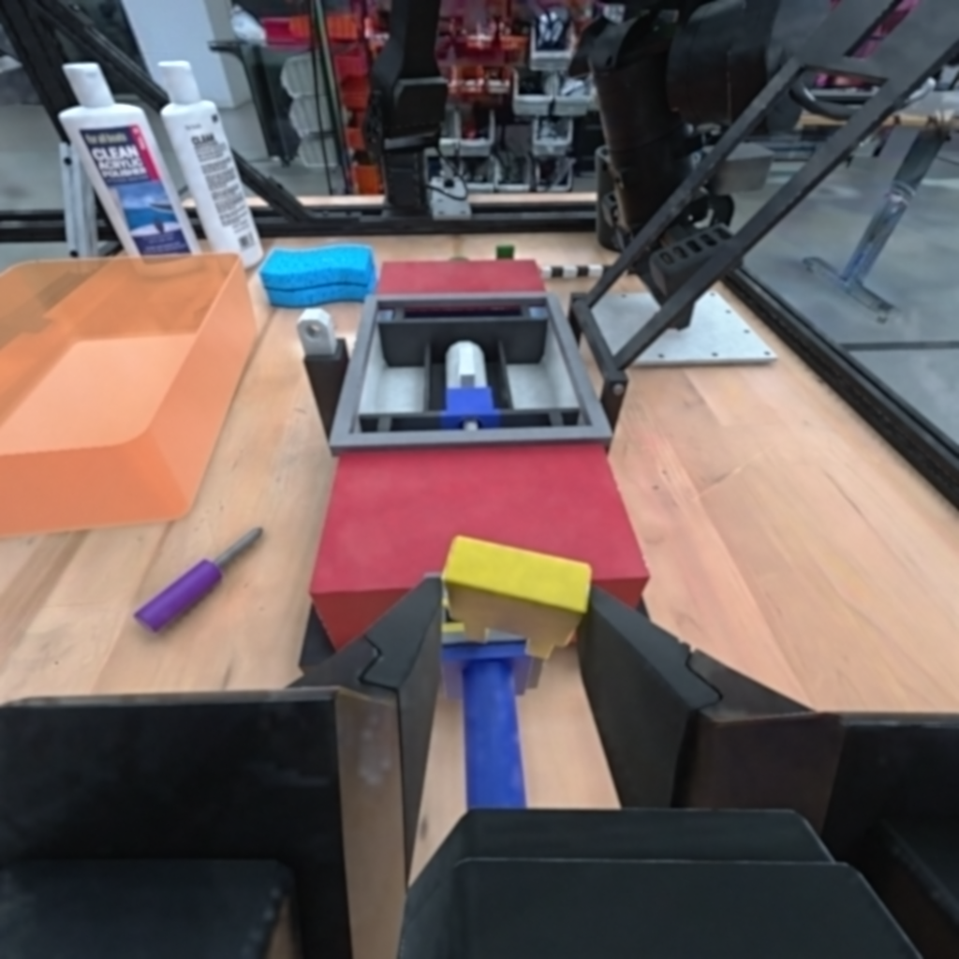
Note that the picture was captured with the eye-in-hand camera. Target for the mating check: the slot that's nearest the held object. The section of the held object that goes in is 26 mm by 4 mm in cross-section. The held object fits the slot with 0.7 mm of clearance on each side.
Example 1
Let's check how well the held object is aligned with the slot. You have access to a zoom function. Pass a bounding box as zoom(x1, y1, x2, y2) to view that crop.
zoom(360, 420, 670, 730)
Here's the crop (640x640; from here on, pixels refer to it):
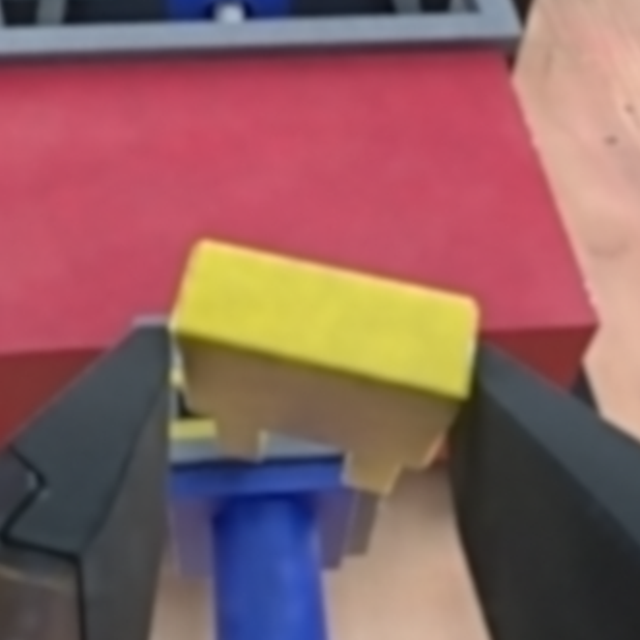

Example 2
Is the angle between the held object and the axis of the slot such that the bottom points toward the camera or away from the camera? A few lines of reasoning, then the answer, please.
Bottom at (302, 466)
50 mm back along its center line: (319, 352)
If it were straight, that would be at (323, 277)
The difference has a component of 70.4 px toward the camera
At about 7.51 px/mm, that's 70.4 / 7.51 = 9.4 mm
Its tail end leans asin(9.4 / 50) = 11° that way, so its bottom points away from the camera
=> Away

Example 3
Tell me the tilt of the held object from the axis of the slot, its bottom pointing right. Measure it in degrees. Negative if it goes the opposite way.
0

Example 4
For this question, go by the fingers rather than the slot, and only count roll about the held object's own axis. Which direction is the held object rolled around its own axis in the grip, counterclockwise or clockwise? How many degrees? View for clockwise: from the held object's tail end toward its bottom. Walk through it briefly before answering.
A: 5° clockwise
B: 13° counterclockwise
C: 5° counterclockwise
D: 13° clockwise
Across its bottom, its midline runs from (225, 447) to (381, 485)
Square in the fingers, that would run from (223, 465) to (382, 466)
So it's rolled about 13° clockwise
=> D

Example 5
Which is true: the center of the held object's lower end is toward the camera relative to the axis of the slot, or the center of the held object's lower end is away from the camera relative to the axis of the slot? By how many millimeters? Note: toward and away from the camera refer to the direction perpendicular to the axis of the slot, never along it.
Toward, 11.6 mm

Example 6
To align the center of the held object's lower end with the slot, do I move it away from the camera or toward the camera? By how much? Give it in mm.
Away, 11.6 mm

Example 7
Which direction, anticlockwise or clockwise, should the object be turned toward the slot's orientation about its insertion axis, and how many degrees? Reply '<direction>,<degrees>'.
anticlockwise,17

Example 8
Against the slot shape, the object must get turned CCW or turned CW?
CCW
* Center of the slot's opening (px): (258, 398)
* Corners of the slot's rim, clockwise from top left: (172, 384), (342, 376), (347, 412), (172, 421)
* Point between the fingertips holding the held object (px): (307, 378)
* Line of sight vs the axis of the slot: 28°
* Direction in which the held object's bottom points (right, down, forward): [0.01, 0.55, 0.83]
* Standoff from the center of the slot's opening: 1.7 mm
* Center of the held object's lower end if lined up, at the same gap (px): (258, 393)
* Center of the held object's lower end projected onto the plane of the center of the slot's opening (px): (302, 470)
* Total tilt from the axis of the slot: 11°
